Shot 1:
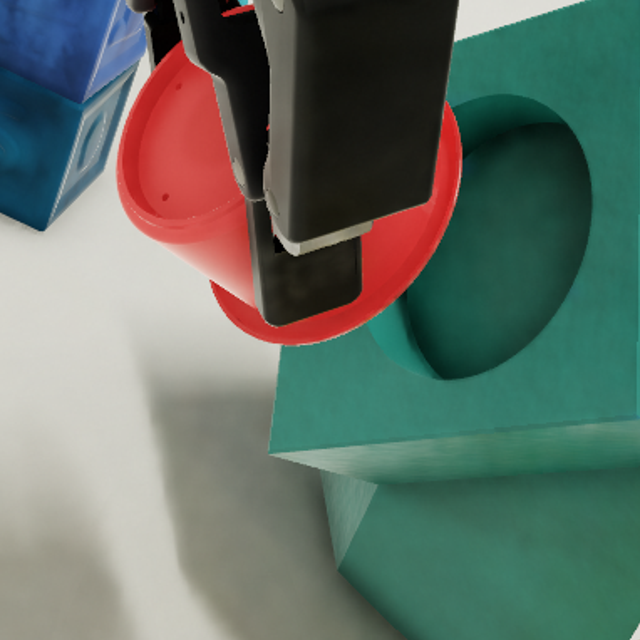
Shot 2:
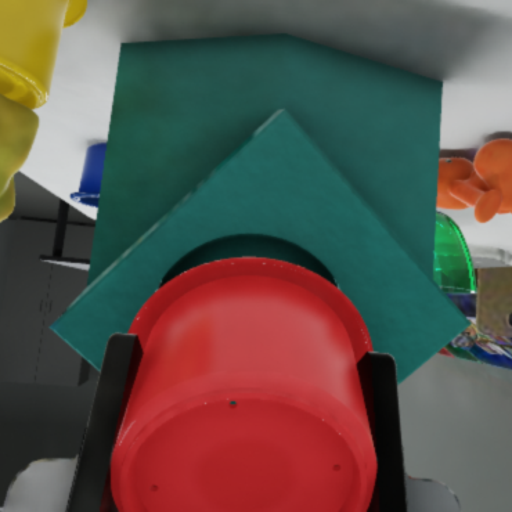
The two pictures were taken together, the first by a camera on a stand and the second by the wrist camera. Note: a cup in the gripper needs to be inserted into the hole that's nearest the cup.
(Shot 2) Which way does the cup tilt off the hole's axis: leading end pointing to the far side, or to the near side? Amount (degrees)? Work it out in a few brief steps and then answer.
If it were straight, the cup would be seen about 27° from end-on
It's seen about 36° from end-on
Its back end leans 36 - 27 = 9° to the far side, so its leading end points to the near side
Answer: Near side, 9°

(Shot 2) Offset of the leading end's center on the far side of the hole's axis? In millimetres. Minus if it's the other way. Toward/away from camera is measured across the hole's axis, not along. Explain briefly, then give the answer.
Shot 2: leading end at [249, 365], hole at [249, 331]
Shot 1: leading end at [334, 202], hole at [467, 232]
Let g be the gap along the axis, d the offset away from shot 2's camera, and s the offset to the right in shot 2
s ≈ 0.2 mm
In shot 2 it looks 9.7 mm out along the axis: 0.4 g + 0.92 d = 9.7
In shot 1 it looks 30.3 mm out along the axis: 0.69 g - 0.17 d + 0.7 s = 30.3
Solving: g = 41.8 mm, d = -7.6 mm
Answer: -7.6

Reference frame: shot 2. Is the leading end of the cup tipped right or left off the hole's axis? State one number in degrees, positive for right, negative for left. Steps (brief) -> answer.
Leading end at [249, 365]
30 mm back along its center line: [247, 443]
If it were straight, that would be at [249, 427]
The difference has a component of 2.8 px left
At about 4.32 px/mm, that's 2.8 / 4.32 = 0.6 mm
Its back end leans asin(0.6 / 30) = 1° that way, so its leading end points right
Answer: 1
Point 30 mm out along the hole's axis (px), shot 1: [388, 193]
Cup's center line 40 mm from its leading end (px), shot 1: [223, 120]
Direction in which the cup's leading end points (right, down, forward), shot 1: [0.53, 0.48, 0.70]
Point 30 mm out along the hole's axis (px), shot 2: [249, 370]
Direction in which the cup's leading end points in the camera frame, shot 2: [-0.05, -0.37, 0.93]
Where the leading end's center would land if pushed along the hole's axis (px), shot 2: [249, 311]
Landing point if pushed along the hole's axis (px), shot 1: [449, 256]
